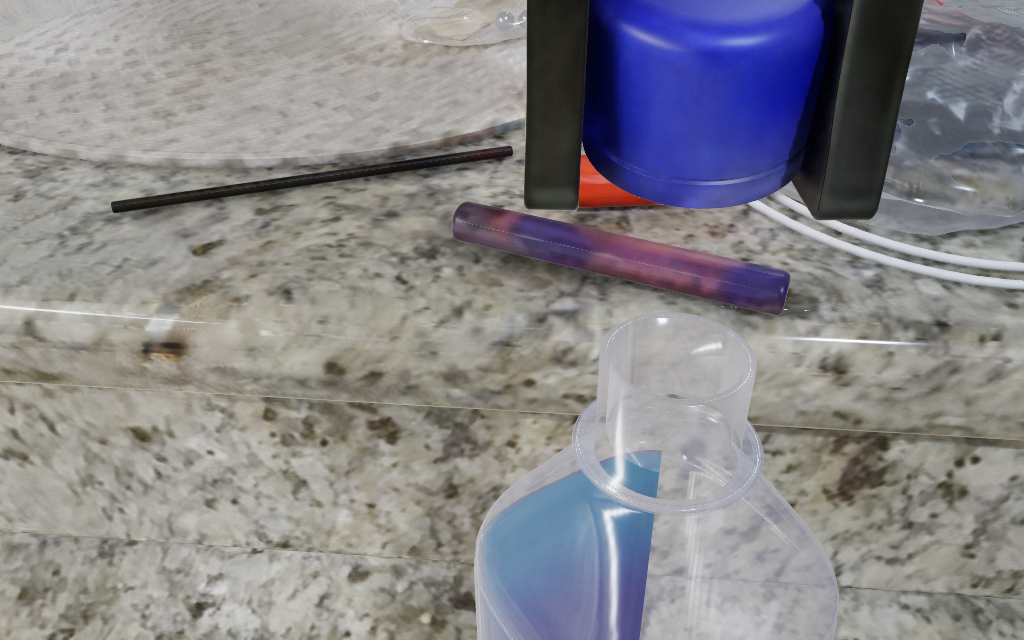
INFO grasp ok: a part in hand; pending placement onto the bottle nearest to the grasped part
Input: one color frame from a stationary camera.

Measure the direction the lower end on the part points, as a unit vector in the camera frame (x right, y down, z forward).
[0.04, 0.68, 0.73]

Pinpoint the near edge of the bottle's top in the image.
[671, 405]

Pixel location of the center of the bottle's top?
[677, 355]

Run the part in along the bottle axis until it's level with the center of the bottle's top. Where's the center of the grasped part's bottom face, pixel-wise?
[666, 353]

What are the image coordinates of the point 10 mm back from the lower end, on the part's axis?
[700, 75]

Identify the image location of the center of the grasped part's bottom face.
[692, 139]

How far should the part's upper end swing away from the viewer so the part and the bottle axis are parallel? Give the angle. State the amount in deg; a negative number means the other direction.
12

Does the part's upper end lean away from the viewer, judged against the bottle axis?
no

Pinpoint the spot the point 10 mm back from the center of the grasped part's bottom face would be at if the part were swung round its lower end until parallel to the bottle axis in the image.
[700, 68]

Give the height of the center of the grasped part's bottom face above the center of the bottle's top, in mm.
37.6 mm

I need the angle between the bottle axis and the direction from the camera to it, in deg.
53°
